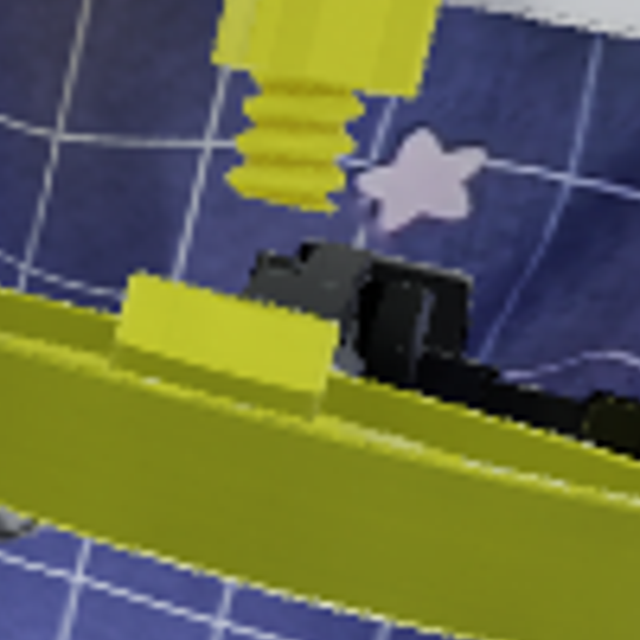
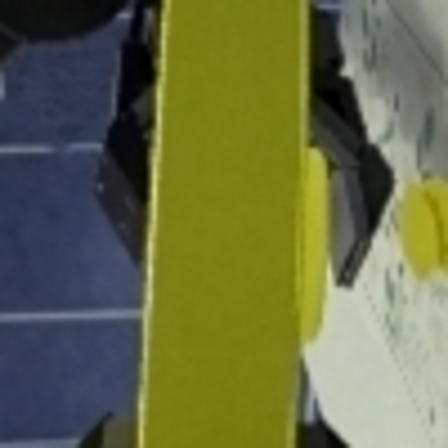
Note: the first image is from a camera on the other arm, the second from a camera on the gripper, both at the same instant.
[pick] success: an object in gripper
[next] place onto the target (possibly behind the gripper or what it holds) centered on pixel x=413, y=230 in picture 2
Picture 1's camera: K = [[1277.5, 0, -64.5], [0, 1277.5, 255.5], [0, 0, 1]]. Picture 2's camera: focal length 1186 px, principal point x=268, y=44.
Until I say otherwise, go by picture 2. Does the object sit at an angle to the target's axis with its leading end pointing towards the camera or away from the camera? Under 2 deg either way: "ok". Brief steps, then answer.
If it were straight, the object would be seen about 76° from end-on
It's seen about 83° from end-on
Its back end leans 83 - 76 = 7° away from the camera, so its leading end points towards the camera
Answer: towards
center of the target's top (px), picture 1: x=285, y=201
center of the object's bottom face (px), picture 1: x=234, y=297
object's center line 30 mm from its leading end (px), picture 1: x=196, y=444
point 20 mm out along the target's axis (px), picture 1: x=261, y=300
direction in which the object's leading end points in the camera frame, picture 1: [0.24, -0.97, -0.03]
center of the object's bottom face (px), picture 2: x=317, y=245
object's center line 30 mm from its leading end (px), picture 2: x=178, y=239
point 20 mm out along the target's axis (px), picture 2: x=323, y=232
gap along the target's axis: 20.3 mm
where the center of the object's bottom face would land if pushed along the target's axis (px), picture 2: x=407, y=242
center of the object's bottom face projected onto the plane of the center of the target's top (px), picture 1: x=258, y=196
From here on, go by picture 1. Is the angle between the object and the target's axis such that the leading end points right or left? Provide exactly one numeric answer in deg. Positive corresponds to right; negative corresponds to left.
1
